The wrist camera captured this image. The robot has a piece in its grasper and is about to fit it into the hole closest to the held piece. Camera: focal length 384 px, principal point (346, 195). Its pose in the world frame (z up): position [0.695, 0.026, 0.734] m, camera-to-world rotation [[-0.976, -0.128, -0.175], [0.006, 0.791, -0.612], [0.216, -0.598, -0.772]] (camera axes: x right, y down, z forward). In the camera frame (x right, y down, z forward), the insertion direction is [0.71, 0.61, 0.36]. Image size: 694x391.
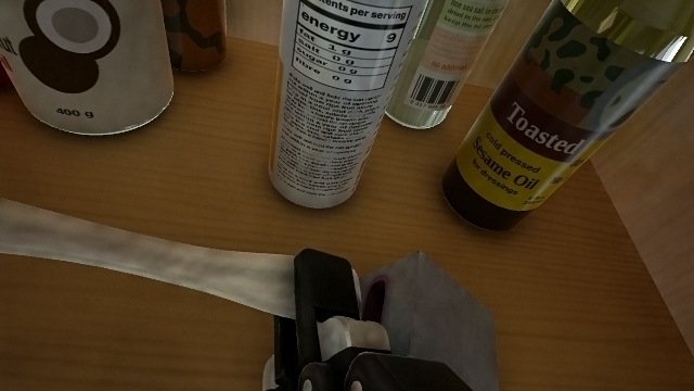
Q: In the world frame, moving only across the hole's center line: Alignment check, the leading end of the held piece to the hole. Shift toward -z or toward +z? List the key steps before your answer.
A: Move toward the bottom of the picture ≈ -0.9 mm, along [0.50, 0.74, -0.45]
Move further from the camera ≈ -5.4 mm, along [0.24, -0.62, -0.75]
z: -0.9 × -0.45 + -5.4 × -0.75 = 4.5 mm
Final answer: +z

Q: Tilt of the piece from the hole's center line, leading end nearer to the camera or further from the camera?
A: Further

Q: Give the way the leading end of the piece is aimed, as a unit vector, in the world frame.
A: [-0.90, -0.13, -0.42]

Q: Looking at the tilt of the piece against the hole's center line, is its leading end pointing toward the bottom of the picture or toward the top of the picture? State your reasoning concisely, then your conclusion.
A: Leading end at (355, 296)
50 mm back along its center line: (227, 277)
If it were straight, that would be at (248, 218)
The difference has a component of 58.1 px toward the bottom of the picture
At about 3.3 px/mm, that's 58.1 / 3.3 = 17.6 mm
Its tail end leans asin(17.6 / 50) = 21° that way, so its leading end points toward the top of the picture
Final answer: Up

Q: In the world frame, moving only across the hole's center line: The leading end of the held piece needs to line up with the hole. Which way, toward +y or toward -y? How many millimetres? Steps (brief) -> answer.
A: Move toward the bottom of the picture ≈ -0.9 mm, along [0.50, 0.74, -0.45]
Move further from the camera ≈ -5.4 mm, along [0.24, -0.62, -0.75]
y: -0.9 × 0.74 + -5.4 × -0.62 = 2.7 mm
Final answer: +y, 2.7 mm

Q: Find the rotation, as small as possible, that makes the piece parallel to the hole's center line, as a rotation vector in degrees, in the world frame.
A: [10, -5, -20]

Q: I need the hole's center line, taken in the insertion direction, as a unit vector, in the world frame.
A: [-0.83, 0.26, -0.49]

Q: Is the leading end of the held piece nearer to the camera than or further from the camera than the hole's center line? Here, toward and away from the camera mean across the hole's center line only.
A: Further

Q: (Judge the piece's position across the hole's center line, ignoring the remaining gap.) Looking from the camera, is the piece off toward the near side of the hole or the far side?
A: Far side
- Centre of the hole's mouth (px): (373, 307)
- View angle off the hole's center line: 56 degrees
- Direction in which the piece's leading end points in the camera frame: [0.78, 0.26, 0.56]
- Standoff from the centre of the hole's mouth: 5.6 mm
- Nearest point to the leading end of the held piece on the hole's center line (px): (363, 299)
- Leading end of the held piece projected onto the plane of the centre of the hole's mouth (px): (365, 304)
